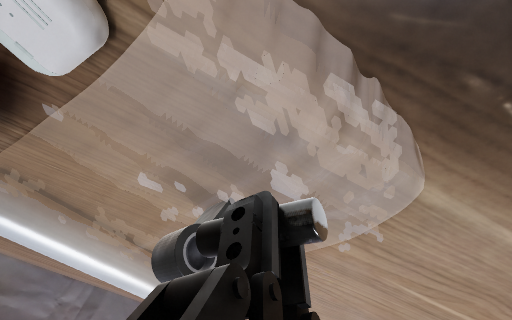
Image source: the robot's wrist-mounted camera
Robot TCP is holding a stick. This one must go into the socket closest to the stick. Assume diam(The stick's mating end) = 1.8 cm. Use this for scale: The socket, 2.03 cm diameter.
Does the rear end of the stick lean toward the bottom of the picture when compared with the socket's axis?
Yes
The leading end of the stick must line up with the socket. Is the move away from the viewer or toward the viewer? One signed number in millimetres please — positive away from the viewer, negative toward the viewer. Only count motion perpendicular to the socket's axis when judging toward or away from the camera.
8.6
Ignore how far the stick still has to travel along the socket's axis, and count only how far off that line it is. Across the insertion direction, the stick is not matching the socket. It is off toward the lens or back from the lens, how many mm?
Toward the lens, 8.6 mm.
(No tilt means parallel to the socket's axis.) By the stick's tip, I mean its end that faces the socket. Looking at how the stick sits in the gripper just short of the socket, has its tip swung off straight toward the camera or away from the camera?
Its tip has swung 14° toward the camera.
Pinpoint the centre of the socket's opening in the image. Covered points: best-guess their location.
(201, 252)
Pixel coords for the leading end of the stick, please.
(206, 239)
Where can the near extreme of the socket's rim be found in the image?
(186, 256)
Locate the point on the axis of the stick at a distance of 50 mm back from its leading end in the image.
(294, 223)
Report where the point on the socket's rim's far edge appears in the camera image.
(215, 247)
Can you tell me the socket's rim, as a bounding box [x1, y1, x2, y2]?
[185, 234, 215, 270]
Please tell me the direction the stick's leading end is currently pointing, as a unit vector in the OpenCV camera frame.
[-0.84, 0.28, 0.46]
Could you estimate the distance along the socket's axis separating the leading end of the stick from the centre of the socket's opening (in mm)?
20.2 mm
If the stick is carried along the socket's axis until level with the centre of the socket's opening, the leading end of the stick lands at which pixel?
(186, 246)
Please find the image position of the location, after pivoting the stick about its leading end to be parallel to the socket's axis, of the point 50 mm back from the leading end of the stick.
(277, 217)
